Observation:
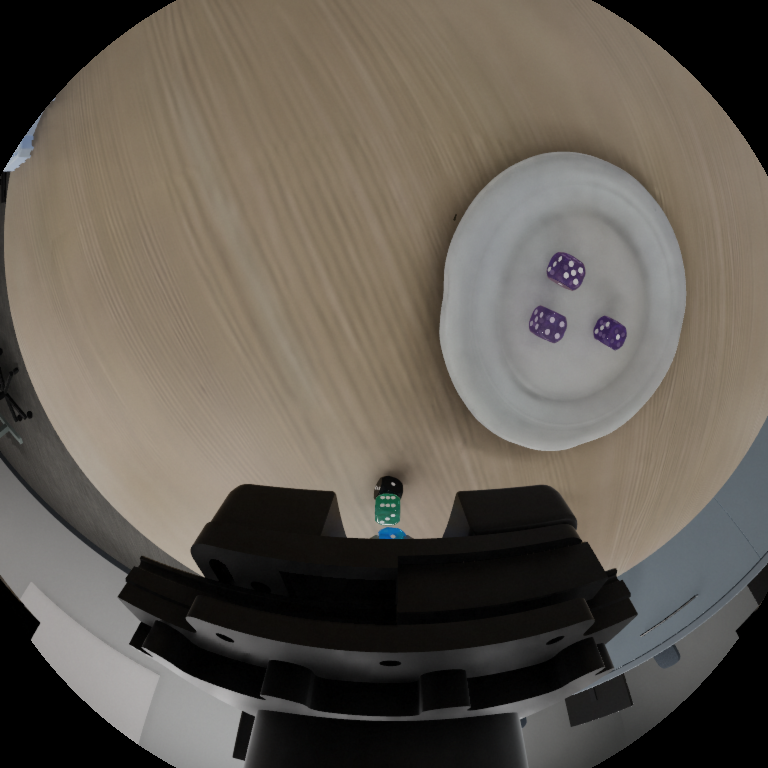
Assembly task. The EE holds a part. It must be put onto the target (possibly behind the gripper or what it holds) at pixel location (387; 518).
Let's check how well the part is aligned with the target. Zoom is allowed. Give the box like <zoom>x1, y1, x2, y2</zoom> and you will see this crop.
<zoom>350, 480, 450, 580</zoom>
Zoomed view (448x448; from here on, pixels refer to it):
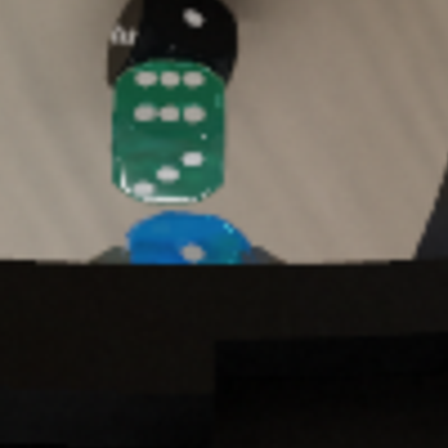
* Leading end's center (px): (183, 244)
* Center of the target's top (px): (168, 174)
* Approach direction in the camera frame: [0.02, -0.42, 0.91]
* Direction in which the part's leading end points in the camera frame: [0.02, -0.37, 0.93]
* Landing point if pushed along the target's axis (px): (183, 187)
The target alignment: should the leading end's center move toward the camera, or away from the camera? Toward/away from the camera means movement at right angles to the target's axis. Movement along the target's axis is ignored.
Toward
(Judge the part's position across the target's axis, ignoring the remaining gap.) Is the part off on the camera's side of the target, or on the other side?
the other side
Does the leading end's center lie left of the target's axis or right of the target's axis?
Right
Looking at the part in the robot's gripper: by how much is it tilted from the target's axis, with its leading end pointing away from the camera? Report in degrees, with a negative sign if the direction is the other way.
4
